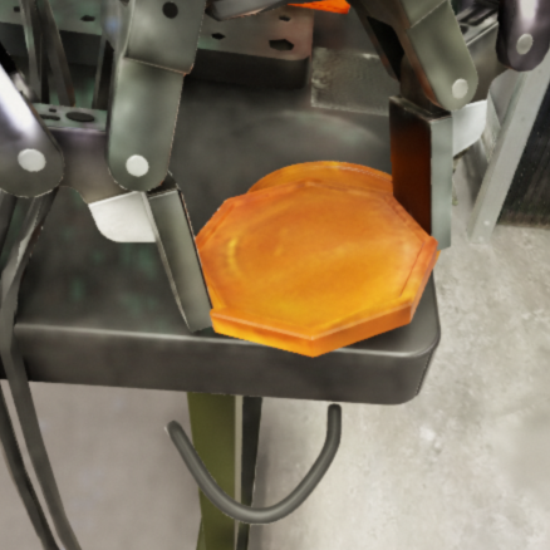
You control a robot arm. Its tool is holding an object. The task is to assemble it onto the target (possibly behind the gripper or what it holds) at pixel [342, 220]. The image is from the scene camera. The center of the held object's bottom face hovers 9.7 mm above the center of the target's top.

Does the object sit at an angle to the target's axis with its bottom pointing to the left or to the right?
right

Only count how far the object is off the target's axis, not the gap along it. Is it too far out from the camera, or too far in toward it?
Too far in toward the camera, 34 mm.

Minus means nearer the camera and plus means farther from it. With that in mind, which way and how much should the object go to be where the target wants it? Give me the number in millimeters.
+34 mm
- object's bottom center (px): (312, 266)
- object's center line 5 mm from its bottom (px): (310, 252)
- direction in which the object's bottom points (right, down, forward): [0.01, 0.66, 0.75]
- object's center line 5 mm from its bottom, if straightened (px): (313, 252)
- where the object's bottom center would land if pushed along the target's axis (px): (309, 291)
